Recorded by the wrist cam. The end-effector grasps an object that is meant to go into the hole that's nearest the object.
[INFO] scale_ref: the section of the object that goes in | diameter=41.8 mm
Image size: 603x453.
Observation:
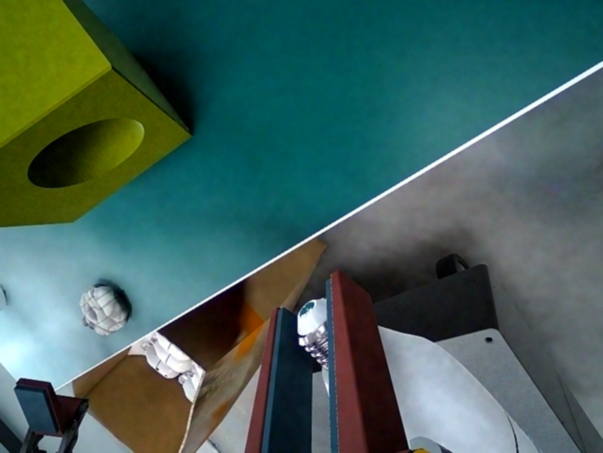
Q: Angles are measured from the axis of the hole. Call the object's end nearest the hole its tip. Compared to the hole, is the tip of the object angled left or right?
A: Left.

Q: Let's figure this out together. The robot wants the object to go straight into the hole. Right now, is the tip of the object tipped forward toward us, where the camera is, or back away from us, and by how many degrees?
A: Forward toward us, 4.3 degrees.

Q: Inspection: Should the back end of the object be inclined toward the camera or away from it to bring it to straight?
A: The back end should be inclined 4.3° toward the camera.

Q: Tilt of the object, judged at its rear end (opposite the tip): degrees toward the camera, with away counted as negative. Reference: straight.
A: -4.3°

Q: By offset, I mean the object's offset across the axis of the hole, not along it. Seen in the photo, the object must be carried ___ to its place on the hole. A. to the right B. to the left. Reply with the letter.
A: B
